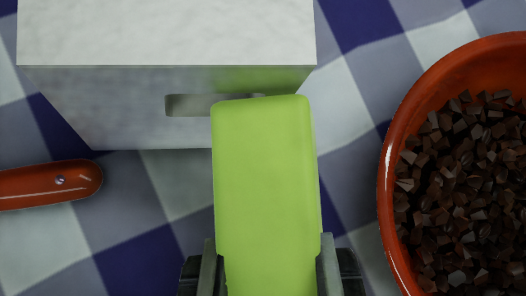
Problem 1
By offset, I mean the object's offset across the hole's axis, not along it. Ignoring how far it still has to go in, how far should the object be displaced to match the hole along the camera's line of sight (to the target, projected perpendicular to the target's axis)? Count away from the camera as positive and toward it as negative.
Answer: +2.9 mm
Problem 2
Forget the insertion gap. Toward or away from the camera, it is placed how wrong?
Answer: Too much toward the camera
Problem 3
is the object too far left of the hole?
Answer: no
